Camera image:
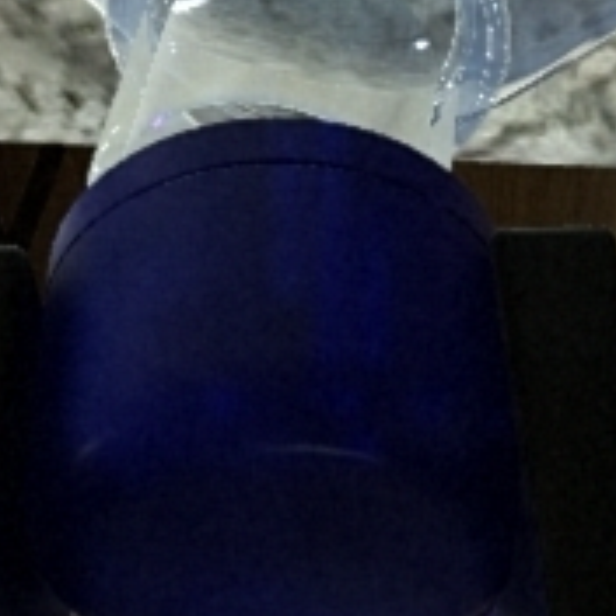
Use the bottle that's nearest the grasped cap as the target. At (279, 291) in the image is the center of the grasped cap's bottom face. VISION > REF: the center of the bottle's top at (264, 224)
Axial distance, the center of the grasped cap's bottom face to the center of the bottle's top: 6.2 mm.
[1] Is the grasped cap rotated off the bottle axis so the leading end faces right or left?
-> left
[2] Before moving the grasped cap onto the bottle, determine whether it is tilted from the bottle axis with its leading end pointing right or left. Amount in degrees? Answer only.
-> 9° left
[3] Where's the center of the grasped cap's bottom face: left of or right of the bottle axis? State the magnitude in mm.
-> 2.0 mm right
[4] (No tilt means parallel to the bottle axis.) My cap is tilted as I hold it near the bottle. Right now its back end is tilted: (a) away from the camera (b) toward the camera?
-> b
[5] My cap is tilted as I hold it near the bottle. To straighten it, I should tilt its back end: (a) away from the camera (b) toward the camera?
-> a
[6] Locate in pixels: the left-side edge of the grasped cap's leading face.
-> (49, 267)
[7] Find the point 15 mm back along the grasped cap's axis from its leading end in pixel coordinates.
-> (280, 472)
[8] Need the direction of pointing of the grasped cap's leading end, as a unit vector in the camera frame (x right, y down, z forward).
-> [-0.03, -0.77, 0.63]
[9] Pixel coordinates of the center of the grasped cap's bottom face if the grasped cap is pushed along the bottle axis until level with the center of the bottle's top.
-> (292, 227)
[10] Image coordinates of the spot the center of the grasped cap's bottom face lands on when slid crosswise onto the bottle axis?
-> (250, 288)
